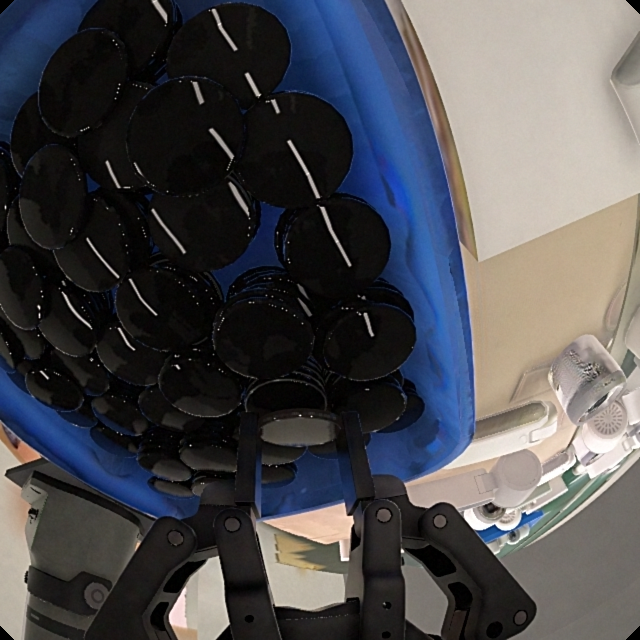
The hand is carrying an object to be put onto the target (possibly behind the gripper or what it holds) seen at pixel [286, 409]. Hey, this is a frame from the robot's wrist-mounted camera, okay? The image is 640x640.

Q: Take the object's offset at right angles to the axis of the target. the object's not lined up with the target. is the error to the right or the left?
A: to the right

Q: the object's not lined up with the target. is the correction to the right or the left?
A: to the left

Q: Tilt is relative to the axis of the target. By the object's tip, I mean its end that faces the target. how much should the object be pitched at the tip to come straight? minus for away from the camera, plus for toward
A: -13°

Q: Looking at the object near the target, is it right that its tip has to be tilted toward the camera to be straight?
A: No

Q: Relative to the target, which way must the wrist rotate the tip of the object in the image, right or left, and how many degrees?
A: Left, 2 degrees
